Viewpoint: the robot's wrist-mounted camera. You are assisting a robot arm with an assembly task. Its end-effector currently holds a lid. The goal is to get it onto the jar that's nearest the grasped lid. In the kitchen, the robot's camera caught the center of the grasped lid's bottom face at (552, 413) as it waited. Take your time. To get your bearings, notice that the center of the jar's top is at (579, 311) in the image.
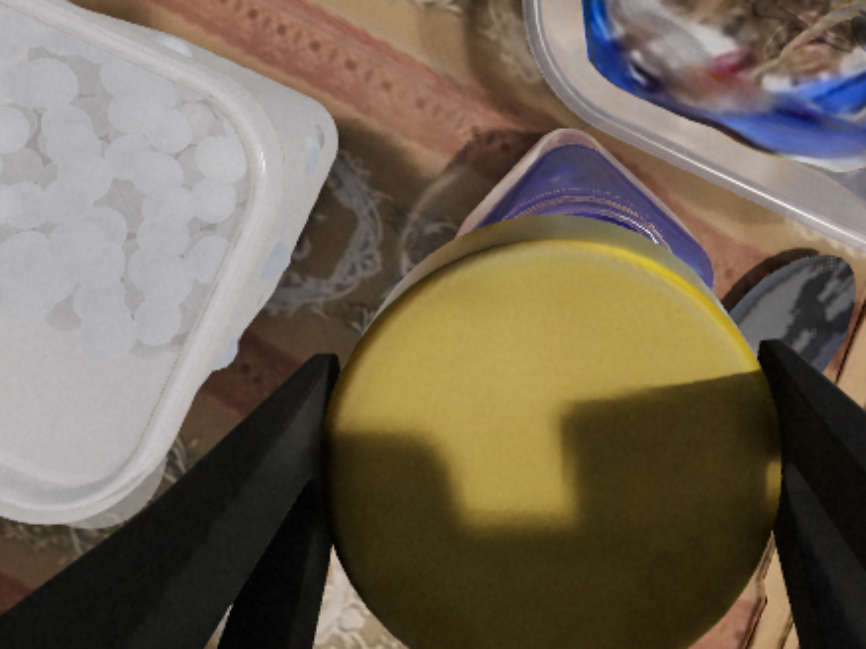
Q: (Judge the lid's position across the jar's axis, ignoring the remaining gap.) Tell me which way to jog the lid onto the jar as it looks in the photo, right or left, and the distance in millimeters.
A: Right, 6 millimeters

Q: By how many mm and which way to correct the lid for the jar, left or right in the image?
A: 6 mm right

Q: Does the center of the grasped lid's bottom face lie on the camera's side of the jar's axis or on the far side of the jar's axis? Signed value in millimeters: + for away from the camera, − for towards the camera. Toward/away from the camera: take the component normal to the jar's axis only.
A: -11

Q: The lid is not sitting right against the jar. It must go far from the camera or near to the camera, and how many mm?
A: Far from the camera, by 11 mm.

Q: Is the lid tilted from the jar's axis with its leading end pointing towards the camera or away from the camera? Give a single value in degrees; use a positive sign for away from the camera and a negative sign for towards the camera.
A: -1

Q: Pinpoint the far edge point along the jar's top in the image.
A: (588, 416)

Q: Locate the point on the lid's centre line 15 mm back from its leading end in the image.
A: (552, 470)

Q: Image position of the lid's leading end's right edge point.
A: (752, 395)

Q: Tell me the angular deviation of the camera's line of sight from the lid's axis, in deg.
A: 25°

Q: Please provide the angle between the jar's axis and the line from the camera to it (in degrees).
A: 18°

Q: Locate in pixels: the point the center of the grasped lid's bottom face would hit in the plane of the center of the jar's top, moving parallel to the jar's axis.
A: (549, 269)

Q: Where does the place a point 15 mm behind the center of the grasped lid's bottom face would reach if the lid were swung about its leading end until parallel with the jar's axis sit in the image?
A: (552, 468)
